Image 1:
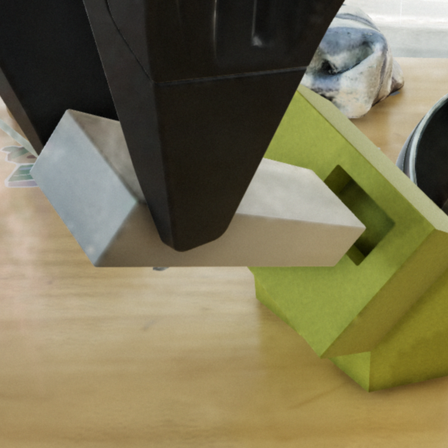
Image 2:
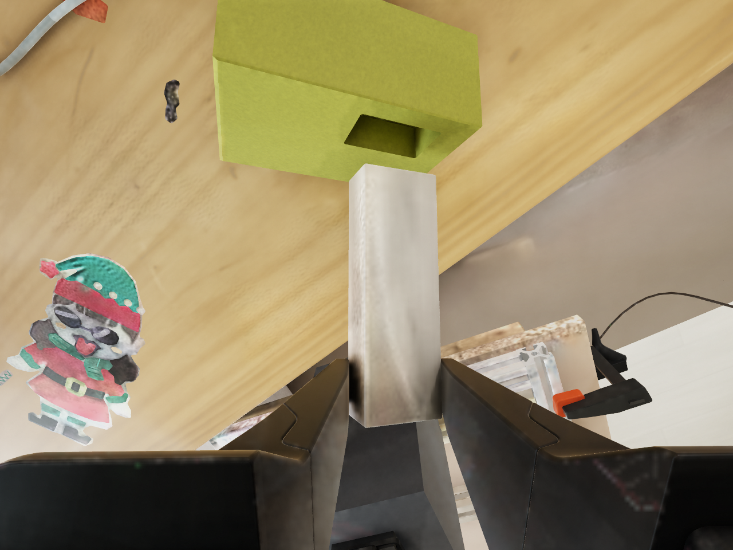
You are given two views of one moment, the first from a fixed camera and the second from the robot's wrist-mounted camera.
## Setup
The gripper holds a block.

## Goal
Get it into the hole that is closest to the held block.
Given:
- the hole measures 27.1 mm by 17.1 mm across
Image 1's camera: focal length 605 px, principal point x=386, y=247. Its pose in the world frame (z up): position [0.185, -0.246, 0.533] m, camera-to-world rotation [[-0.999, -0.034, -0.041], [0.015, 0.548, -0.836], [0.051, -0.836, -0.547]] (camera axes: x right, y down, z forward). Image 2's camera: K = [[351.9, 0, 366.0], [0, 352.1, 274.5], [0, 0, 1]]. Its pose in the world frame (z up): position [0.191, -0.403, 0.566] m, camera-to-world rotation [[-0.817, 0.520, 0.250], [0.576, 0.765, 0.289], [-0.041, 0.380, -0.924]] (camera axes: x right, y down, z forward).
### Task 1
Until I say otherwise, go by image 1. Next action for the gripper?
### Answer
Swing the block's rear end 3° toward the top of the picture, pivoting on its leading end. Move the block 2.6 mm toward the top of the picture. Then push it straight in.

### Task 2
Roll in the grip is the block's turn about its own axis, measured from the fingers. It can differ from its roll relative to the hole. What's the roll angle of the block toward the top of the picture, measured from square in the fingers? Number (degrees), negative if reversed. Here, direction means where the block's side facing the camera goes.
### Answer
-20

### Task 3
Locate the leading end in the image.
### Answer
x=323, y=217

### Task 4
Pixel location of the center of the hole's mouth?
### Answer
x=347, y=214

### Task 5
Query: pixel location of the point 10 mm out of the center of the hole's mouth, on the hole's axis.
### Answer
x=330, y=209

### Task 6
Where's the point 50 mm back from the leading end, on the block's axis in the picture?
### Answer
x=188, y=200

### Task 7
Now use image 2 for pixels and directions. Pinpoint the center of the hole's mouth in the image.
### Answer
x=391, y=138

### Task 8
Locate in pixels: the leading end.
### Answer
x=391, y=177

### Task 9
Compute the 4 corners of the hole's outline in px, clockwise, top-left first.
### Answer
x=360, y=113, x=441, y=132, x=415, y=158, x=343, y=143

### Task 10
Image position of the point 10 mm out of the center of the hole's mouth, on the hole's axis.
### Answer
x=391, y=167

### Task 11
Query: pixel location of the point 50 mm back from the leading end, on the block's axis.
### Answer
x=393, y=333

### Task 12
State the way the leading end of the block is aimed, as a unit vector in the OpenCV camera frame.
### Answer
[0.00, -0.99, 0.12]

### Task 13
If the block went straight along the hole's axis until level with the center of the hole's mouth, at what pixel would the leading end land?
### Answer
x=391, y=142

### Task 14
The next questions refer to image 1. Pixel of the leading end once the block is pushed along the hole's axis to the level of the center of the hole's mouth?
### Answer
x=345, y=222
